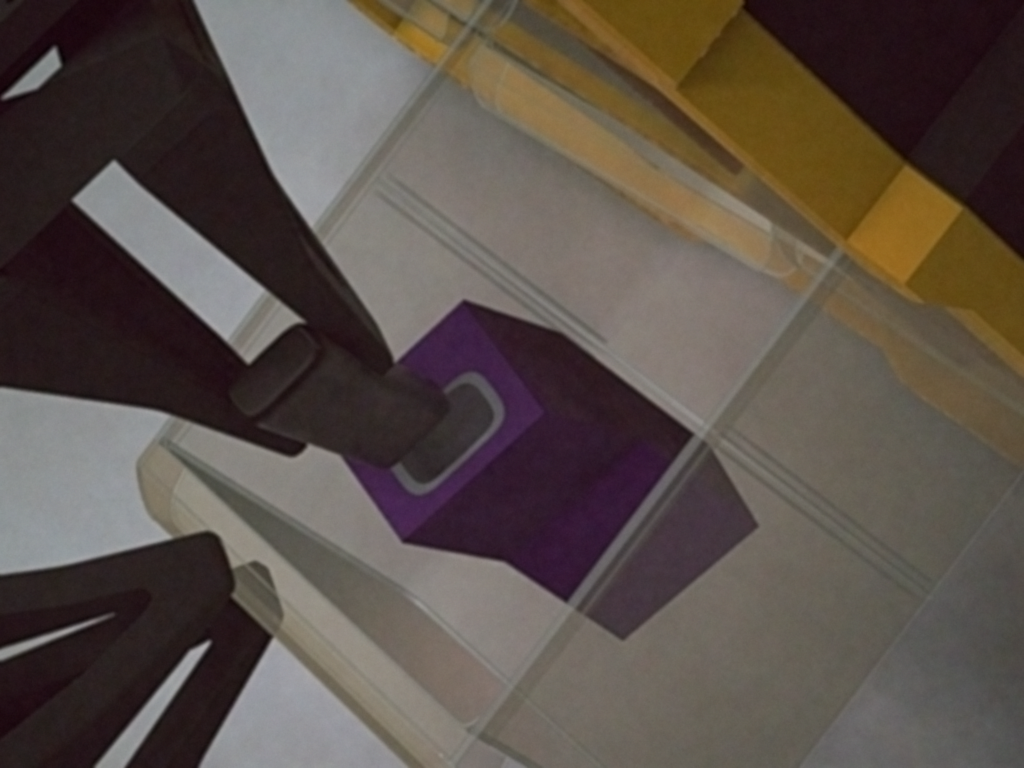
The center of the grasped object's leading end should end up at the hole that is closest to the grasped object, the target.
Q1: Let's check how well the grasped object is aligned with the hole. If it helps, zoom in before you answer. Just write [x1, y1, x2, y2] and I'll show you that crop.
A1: [150, 220, 590, 660]
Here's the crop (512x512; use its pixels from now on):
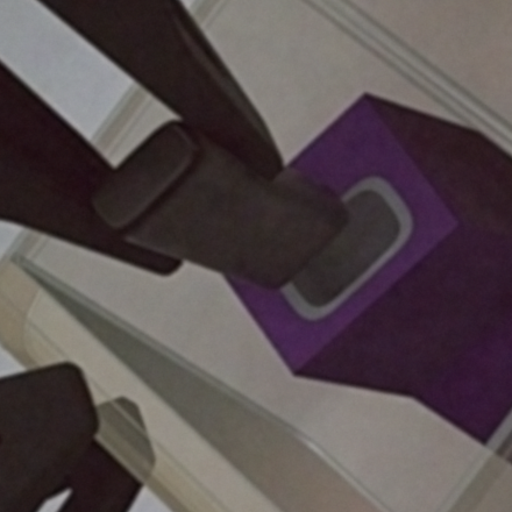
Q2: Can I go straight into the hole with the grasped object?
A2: Not yet. Swing the grasped object's back end 3° toward the bottom of the picture and 4° away from the viewer, pivoting on its leading end. Twist it 2° clockwise, as seen from its back end. Shift the grasped object 0.0044 m toward the viewer. Then push it straight in.
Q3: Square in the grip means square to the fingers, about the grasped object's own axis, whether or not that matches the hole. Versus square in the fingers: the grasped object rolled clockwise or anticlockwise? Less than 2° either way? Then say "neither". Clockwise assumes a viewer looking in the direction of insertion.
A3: neither
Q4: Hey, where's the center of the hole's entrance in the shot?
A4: (343,248)
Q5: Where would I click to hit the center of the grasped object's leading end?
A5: (300,239)
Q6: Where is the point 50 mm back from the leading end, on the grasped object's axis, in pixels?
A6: (168,185)
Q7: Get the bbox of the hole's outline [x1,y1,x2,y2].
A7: [286, 189, 400, 307]
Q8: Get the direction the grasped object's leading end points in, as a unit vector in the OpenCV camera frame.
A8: [0.34, 0.16, 0.93]
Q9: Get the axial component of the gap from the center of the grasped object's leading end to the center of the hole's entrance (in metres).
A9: 0.0058 m
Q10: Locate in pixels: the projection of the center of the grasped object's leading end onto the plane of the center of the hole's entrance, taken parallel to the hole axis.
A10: (317,243)
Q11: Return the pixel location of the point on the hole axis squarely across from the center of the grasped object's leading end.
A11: (326,244)
